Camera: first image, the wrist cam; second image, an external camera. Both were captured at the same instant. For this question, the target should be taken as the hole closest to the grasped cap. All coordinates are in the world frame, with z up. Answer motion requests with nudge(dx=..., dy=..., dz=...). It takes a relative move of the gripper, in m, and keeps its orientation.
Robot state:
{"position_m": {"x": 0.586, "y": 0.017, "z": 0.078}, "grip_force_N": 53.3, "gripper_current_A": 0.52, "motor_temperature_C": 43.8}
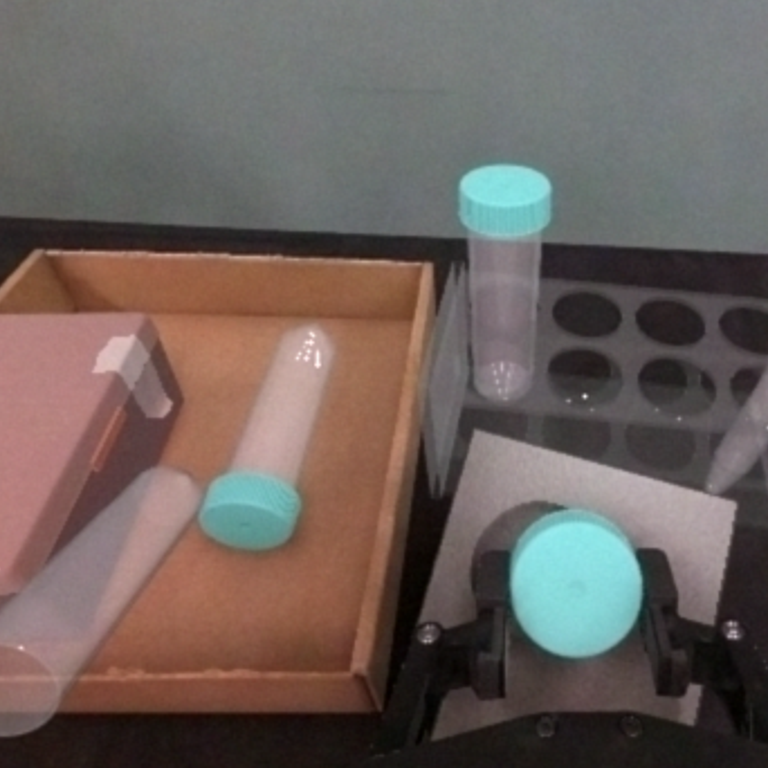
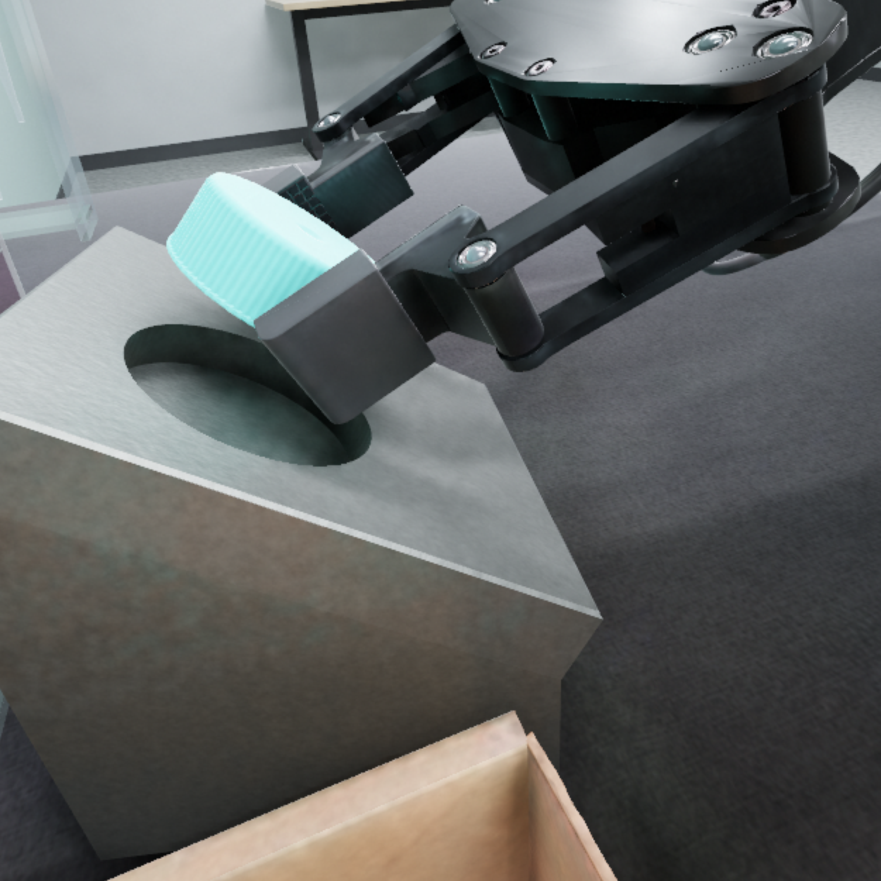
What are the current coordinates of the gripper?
{"x": 0.586, "y": 0.017, "z": 0.078}
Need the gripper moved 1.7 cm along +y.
nudge(dx=0.000, dy=0.017, dz=0.000)
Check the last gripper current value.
0.52 A
